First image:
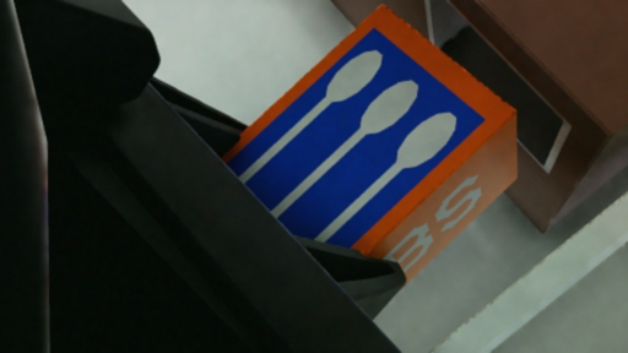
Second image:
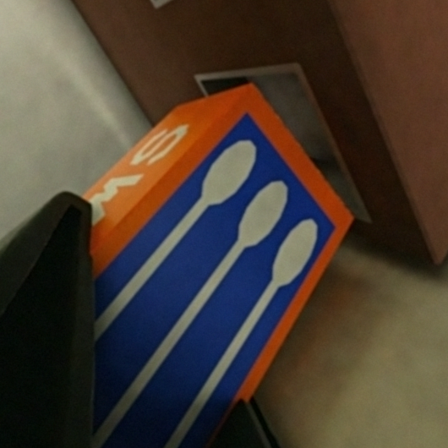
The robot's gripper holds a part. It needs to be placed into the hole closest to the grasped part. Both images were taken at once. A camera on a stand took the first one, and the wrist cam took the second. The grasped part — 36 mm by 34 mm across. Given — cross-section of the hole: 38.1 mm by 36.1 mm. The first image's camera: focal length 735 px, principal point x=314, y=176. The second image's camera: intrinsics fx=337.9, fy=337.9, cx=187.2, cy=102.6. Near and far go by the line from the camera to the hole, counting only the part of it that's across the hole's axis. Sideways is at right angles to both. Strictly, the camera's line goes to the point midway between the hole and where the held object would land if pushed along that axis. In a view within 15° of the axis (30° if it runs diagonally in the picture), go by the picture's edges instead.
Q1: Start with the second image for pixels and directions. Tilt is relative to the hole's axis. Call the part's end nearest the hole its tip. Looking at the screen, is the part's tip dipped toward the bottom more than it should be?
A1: No
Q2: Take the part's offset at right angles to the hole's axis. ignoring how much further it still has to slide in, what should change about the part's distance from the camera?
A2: make it farther
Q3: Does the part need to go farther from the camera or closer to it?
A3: Farther from the camera, by 3 mm.
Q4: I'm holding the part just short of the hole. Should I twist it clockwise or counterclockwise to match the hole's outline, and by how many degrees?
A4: Clockwise, 9 degrees.
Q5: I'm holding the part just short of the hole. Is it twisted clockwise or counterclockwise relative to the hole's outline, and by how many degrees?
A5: Counterclockwise, 9 degrees.
